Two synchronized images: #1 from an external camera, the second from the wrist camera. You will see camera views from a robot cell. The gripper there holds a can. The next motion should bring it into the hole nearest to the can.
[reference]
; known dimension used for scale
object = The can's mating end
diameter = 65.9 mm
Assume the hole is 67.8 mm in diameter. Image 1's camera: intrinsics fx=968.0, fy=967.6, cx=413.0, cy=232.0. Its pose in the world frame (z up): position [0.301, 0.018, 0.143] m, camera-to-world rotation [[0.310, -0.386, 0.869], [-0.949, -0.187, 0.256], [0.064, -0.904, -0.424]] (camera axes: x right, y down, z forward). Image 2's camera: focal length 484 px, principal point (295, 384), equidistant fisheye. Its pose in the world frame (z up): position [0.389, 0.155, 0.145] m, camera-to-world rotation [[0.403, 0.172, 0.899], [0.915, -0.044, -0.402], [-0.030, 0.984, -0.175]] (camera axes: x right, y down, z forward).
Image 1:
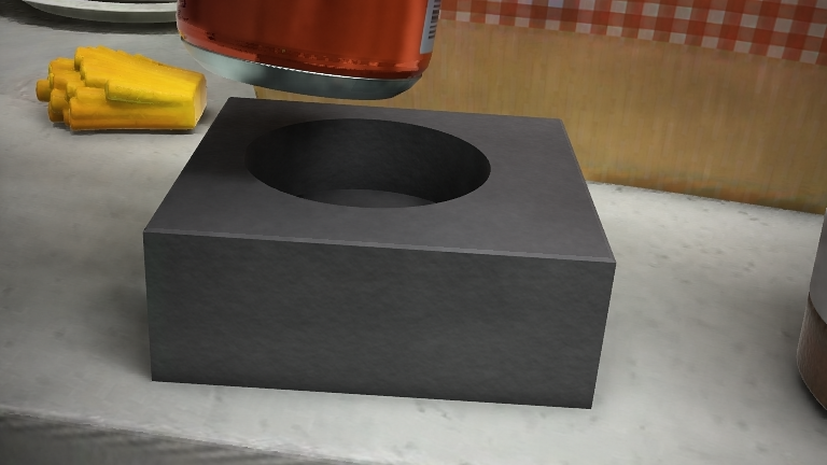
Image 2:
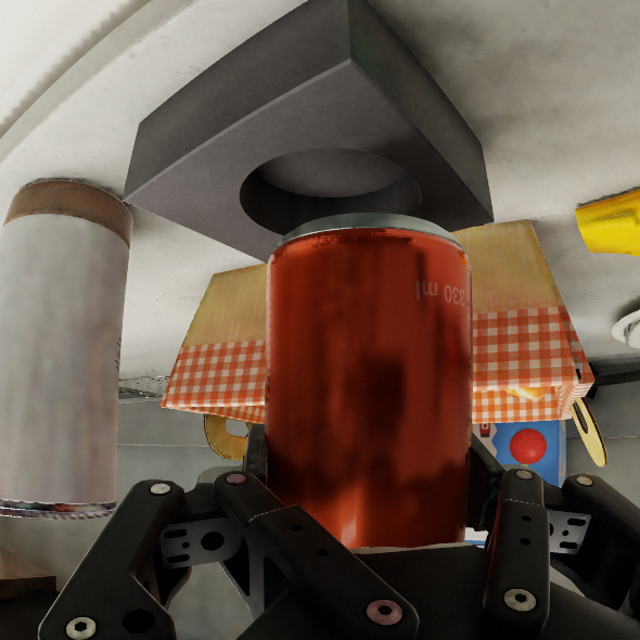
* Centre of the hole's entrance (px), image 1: (368, 158)
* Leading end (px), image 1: (300, 78)
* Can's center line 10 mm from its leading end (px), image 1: (305, 40)
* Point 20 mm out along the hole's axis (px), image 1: (371, 88)
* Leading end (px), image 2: (368, 238)
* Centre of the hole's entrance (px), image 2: (330, 202)
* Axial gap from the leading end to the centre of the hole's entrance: 22.5 mm
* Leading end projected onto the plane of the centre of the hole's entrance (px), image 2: (366, 182)
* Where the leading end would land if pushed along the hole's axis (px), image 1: (299, 158)
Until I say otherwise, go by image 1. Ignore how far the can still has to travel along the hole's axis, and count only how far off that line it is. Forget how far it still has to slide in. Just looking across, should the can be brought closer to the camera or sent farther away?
farther away
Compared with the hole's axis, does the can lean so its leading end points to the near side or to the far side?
Near side
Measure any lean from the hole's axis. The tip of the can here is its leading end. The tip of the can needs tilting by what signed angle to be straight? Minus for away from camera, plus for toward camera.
-8°
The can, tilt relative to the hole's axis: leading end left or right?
Left
